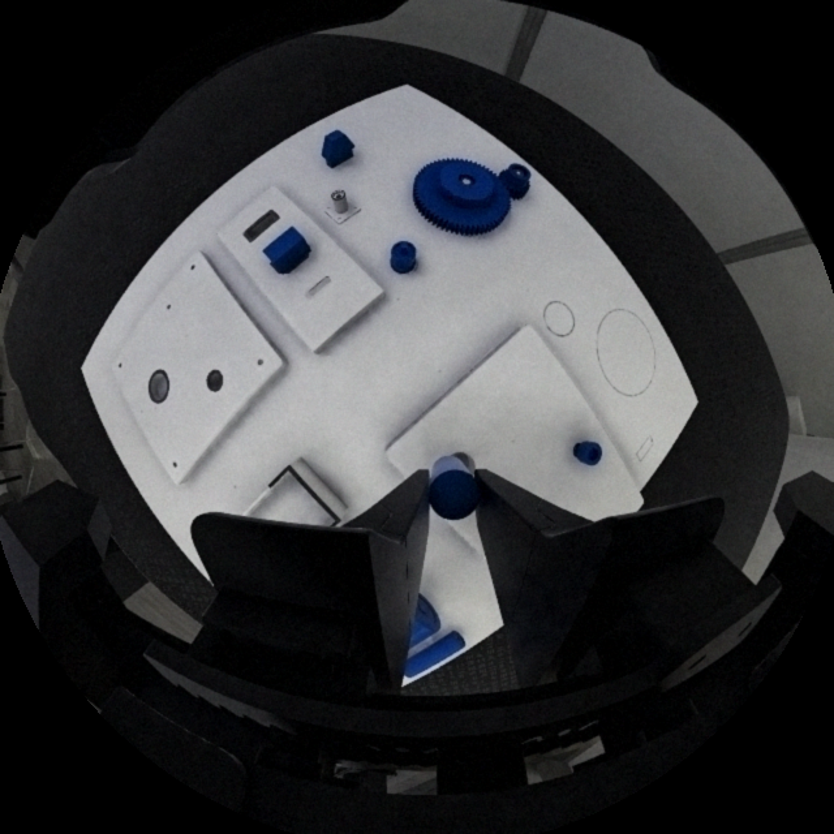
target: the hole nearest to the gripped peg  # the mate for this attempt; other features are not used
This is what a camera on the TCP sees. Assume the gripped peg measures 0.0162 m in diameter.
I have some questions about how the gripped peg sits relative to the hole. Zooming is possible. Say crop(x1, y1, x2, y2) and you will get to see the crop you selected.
crop(370, 400, 510, 540)
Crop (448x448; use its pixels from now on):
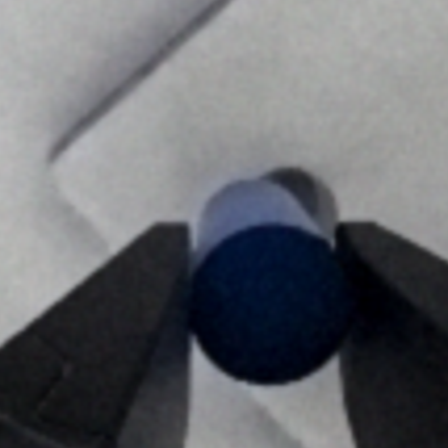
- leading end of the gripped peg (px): [252, 233]
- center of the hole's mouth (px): [287, 220]
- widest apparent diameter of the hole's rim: 105 px
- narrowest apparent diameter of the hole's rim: 99 px
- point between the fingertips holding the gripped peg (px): [252, 268]
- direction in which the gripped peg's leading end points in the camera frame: [0.07, 0.04, 1.00]
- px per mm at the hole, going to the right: 6.1
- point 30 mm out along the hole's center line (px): [335, 268]
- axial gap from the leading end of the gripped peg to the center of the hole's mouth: 0.0124 m
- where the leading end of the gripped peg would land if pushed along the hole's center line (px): [238, 215]
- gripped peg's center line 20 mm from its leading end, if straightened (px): [279, 269]
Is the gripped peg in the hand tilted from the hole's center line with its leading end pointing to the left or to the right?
right
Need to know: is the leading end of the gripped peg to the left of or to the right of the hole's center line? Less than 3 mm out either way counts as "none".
left
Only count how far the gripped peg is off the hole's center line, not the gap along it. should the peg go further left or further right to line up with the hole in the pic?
further right
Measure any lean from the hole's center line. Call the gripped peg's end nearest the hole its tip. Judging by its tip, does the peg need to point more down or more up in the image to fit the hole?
up
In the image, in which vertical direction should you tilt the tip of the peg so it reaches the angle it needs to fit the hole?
Up
